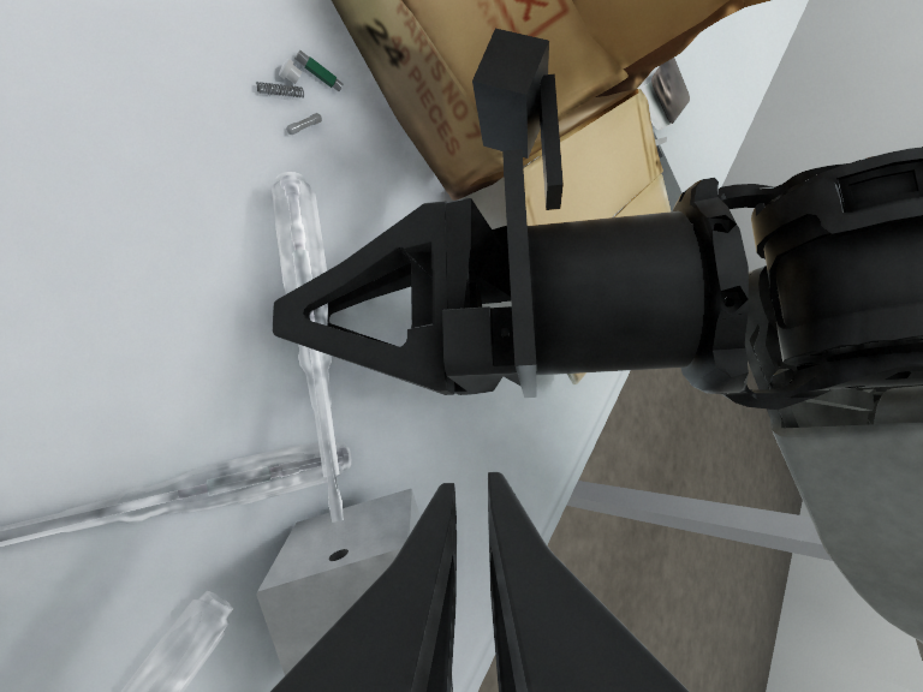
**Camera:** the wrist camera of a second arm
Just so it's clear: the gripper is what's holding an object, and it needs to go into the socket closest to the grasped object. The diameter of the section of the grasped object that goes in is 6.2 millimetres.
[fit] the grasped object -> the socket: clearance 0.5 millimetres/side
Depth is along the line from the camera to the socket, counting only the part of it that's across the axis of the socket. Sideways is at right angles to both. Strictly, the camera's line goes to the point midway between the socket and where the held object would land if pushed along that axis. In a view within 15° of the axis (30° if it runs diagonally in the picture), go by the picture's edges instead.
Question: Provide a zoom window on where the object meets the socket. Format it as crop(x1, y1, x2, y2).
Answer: crop(260, 440, 420, 600)
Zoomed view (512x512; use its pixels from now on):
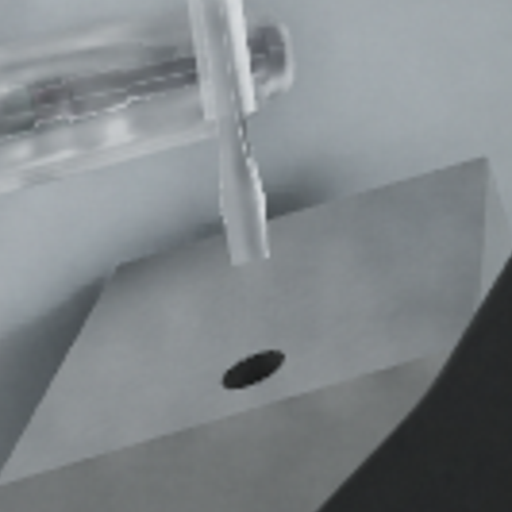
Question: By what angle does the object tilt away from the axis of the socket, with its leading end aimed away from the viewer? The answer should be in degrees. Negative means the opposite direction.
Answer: -17
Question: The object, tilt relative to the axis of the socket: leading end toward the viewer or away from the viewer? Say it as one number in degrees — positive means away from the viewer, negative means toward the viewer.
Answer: -17
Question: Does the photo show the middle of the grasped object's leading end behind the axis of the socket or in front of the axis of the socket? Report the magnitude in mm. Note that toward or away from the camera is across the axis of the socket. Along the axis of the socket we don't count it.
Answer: Behind, 5.6 mm
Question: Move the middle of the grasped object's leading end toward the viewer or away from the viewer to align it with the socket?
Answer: Toward
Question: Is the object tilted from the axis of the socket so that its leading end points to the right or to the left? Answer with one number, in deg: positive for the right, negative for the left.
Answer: -10
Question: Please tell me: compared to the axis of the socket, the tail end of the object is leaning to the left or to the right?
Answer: Right
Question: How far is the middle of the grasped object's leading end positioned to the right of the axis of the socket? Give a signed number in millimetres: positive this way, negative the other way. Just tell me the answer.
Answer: +3.4
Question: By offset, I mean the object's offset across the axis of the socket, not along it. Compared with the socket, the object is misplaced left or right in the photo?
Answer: Right
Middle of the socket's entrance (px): (253, 369)
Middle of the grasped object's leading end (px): (250, 261)
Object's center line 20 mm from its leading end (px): (226, 88)
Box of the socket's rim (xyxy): [221, 350, 284, 389]
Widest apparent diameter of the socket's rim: 69 px
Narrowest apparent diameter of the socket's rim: 28 px
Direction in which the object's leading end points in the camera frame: [0.20, 0.95, -0.22]
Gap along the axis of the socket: 9.7 mm
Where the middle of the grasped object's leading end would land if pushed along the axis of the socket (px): (275, 337)
